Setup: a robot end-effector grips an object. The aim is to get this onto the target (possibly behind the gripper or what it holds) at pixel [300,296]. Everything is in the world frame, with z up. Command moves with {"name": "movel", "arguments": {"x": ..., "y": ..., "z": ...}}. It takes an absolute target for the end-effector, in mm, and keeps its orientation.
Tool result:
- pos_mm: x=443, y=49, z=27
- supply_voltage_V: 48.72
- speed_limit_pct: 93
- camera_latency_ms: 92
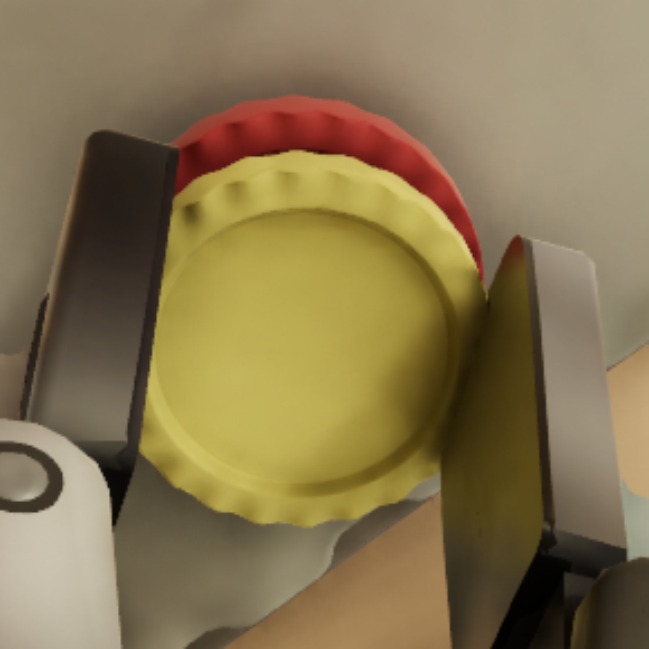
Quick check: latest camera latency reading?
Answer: 92 ms
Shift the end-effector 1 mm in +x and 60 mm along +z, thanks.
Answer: {"name": "movel", "arguments": {"x": 444, "y": 49, "z": 87}}
